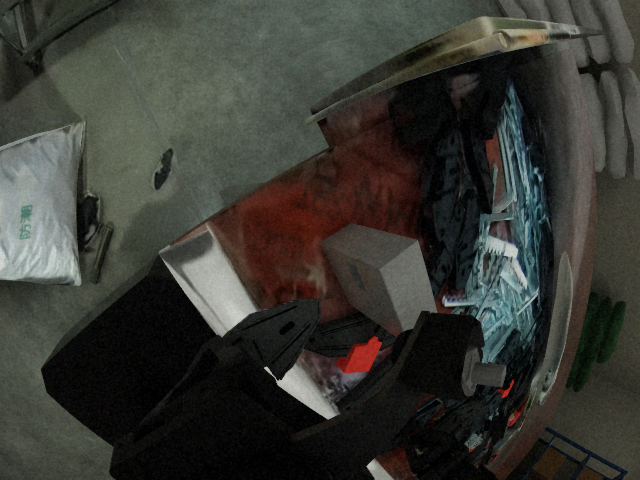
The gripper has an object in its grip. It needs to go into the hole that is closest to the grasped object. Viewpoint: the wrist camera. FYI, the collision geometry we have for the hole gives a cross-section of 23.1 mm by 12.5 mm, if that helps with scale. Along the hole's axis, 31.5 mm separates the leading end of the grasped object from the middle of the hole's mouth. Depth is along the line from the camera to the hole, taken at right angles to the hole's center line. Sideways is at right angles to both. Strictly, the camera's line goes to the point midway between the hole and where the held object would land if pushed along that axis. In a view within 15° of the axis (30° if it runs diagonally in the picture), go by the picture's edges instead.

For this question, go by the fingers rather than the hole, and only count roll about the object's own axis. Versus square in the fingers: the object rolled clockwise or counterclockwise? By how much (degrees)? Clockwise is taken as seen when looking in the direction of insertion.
Counterclockwise, 20°
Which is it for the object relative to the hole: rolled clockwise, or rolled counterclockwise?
Counterclockwise
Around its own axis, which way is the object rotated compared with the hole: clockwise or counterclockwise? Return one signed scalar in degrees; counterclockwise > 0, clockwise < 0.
21
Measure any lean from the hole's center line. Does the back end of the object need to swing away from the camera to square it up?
Yes
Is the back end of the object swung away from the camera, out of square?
No
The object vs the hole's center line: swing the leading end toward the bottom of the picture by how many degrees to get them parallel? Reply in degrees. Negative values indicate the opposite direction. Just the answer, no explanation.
7
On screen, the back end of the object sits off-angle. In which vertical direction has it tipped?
Down
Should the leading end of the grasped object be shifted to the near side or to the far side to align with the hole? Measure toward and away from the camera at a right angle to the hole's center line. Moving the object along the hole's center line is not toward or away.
Near side
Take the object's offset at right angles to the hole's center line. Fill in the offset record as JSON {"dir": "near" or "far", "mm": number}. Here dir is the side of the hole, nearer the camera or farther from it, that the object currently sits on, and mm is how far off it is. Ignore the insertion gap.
{"dir": "far", "mm": 4.4}
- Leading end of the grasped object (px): (317, 300)
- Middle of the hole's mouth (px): (356, 276)
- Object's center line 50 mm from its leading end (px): (262, 348)
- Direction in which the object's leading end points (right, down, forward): [0.71, -0.57, 0.42]
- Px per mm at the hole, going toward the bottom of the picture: 1.4
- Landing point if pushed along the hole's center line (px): (353, 275)
